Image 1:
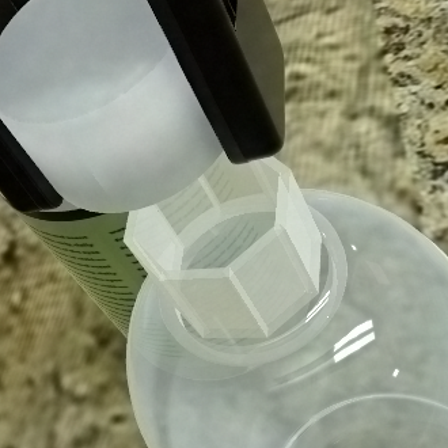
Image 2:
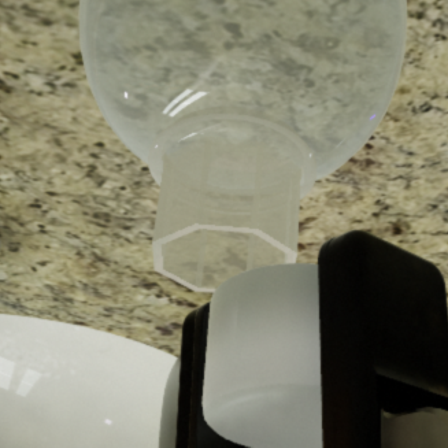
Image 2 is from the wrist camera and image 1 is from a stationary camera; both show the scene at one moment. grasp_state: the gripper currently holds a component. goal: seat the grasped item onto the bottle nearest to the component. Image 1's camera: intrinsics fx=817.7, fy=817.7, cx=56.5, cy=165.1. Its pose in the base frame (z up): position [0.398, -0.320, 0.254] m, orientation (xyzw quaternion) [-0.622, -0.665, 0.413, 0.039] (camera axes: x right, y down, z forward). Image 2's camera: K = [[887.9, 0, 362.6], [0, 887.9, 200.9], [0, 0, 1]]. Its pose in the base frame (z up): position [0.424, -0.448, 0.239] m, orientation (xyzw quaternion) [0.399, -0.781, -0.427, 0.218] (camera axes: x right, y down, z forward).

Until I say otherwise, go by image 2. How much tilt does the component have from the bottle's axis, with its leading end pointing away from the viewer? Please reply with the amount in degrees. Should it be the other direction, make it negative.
0
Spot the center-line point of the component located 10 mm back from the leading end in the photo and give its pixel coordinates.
(301, 367)
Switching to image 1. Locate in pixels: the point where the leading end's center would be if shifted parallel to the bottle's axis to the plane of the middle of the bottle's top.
(156, 155)
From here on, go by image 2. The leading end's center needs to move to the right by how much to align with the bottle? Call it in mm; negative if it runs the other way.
-13
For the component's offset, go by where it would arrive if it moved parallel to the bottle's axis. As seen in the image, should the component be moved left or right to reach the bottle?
Left
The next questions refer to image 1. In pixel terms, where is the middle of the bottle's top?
(204, 206)
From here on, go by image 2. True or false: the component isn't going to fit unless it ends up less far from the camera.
True
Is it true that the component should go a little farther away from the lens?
No
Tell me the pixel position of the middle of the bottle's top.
(224, 262)
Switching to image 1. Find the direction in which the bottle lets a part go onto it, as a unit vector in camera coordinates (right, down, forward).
[0.46, 0.60, 0.66]
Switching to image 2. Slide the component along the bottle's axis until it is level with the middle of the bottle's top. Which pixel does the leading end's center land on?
(305, 270)
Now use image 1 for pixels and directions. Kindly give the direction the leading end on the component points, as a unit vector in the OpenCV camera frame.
[0.47, 0.59, 0.66]
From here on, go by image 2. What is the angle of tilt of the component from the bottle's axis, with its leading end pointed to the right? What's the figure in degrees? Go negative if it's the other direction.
0
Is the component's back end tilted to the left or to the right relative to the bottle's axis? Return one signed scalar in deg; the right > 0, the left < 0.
0
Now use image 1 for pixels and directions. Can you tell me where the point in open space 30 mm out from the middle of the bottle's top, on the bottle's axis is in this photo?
(109, 49)
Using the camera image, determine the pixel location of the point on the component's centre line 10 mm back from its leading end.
(108, 79)
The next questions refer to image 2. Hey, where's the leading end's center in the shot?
(304, 307)
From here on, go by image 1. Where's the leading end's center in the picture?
(139, 127)
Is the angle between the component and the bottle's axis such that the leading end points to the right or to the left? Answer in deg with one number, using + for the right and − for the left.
0
